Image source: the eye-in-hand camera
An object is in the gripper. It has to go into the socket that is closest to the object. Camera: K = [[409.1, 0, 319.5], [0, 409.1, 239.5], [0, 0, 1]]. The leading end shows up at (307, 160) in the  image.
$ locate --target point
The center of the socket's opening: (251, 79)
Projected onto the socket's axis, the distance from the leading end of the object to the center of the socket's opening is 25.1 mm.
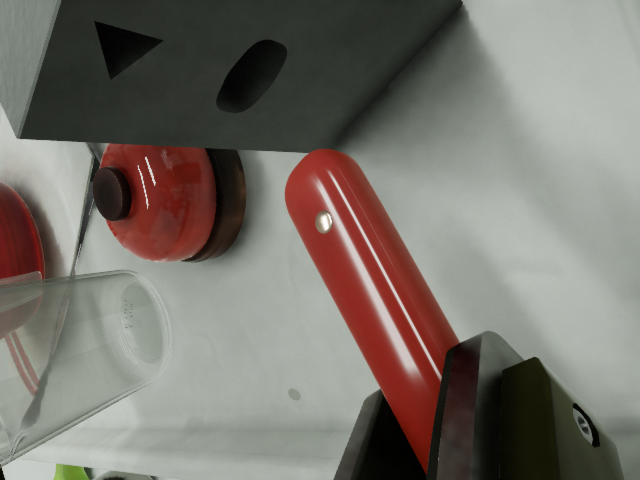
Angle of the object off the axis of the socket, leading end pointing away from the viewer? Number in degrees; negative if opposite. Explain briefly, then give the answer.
If it were straight, the object would be seen about 66° from end-on
It's seen about 58° from end-on
Its back end leans 66 - 58 = 8° toward the viewer, so its leading end points away from the viewer
Final answer: 8
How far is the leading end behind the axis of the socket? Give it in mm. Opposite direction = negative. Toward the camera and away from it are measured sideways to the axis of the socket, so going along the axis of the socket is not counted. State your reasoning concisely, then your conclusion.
Leading end at (307, 160), socket at (251, 79)
Gap along the axis ≈ 25.1 mm
Pushed straight in, it lands at (252, 79)
Its miss has a component of 0.4 px away from the viewer
Scale that way ≈ 2.75 px/mm
Offset = 0.4 / 2.75 = 0.1 mm
Final answer: 0.1
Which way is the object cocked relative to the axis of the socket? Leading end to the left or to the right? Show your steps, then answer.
Leading end at (307, 160)
50 mm back along its center line: (423, 376)
If it were straight, that would be at (441, 362)
The difference has a component of 21.9 px to the left
At about 5.46 px/mm, that's 21.9 / 5.46 = 4.0 mm
Its back end leans asin(4.0 / 50) = 5° that way, so its leading end points to the right
Final answer: right
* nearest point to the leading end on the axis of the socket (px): (306, 161)
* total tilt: 9 degrees
